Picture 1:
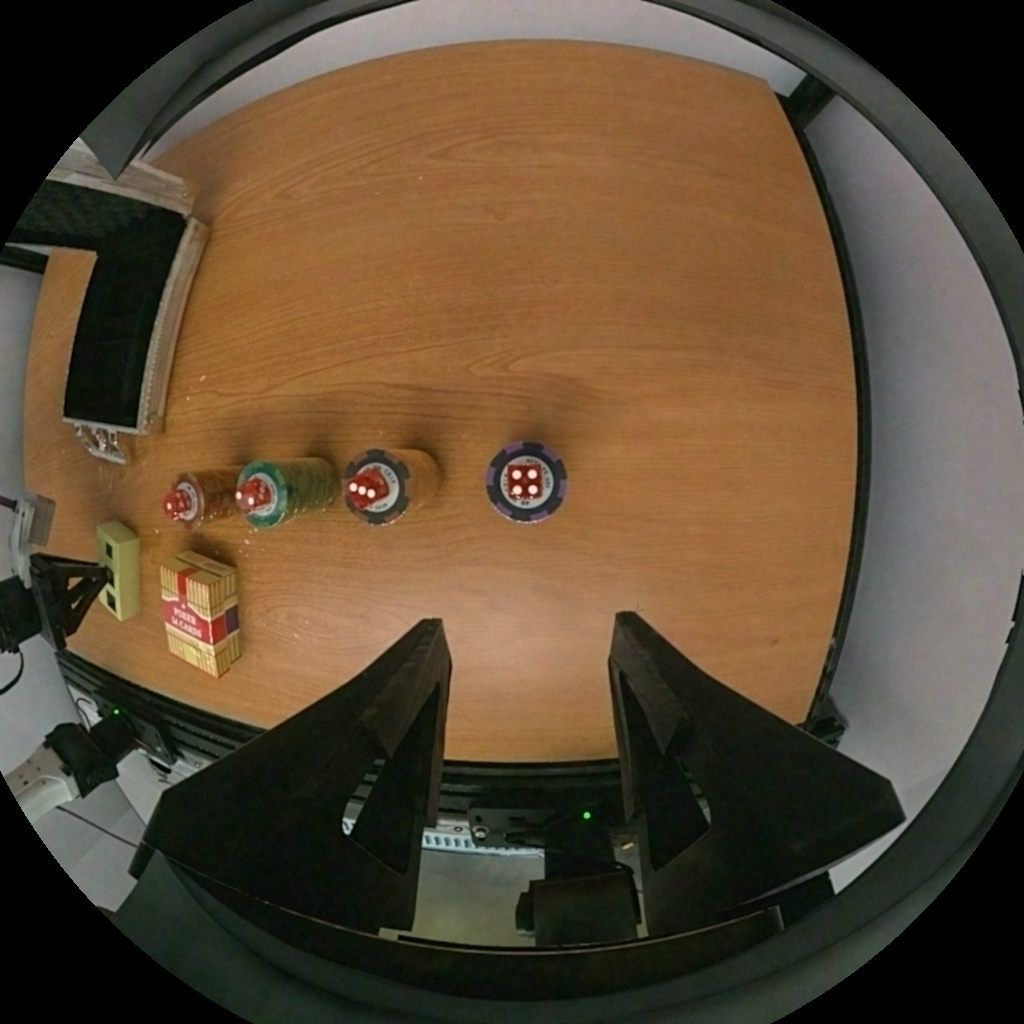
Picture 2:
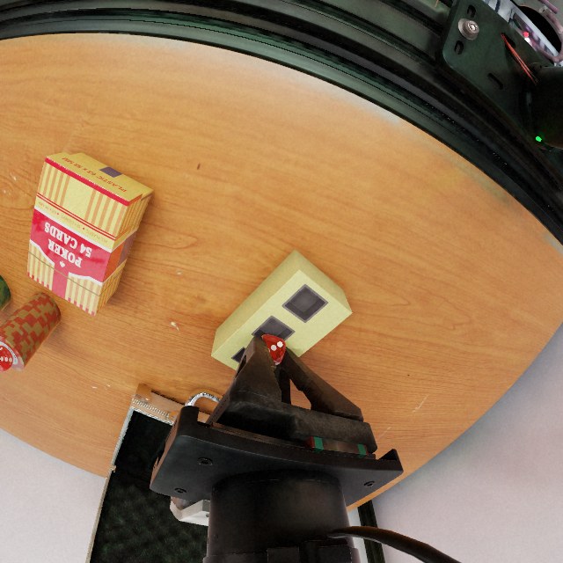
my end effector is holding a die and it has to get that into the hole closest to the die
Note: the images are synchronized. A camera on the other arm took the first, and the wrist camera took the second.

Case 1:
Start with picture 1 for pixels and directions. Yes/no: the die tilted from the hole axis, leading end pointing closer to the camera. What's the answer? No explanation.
No

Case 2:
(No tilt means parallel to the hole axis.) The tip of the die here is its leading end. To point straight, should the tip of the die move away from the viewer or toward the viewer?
toward

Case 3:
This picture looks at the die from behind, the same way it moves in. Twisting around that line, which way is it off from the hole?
Counterclockwise.

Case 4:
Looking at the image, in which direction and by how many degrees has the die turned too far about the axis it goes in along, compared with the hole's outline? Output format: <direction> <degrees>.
counterclockwise 21

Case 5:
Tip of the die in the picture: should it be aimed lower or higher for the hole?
higher

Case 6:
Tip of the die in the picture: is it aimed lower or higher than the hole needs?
lower

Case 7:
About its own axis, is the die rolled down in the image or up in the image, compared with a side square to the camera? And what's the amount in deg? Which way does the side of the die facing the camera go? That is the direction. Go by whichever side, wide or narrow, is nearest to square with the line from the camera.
Hard to tell from this view: probably between 17 deg up and 14 deg down. A closer look or another angle would help.

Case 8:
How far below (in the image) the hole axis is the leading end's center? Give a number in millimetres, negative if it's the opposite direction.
-0.3
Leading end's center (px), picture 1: (105, 577)
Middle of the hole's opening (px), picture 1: (109, 576)
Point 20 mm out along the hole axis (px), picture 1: (96, 581)
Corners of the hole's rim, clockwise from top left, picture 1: (105, 565), (113, 572), (114, 588), (106, 580)
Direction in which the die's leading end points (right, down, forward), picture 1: [-0.04, 0.45, 0.89]
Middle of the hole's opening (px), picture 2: (273, 333)
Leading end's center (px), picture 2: (273, 338)
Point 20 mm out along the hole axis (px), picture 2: (273, 353)
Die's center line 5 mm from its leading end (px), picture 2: (271, 345)
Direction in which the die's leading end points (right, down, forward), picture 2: [0.24, -0.85, 0.46]
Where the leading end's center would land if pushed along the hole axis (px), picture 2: (273, 333)
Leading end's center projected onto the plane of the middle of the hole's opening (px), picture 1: (109, 576)

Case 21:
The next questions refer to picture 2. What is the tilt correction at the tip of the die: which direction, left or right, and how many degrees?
Left, 16°

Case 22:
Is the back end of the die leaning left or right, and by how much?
Left, 16°

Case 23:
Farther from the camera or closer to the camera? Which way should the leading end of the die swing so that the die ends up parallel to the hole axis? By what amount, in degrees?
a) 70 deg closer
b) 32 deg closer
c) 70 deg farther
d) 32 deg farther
d

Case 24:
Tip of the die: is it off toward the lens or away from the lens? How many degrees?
Toward the lens, 32°
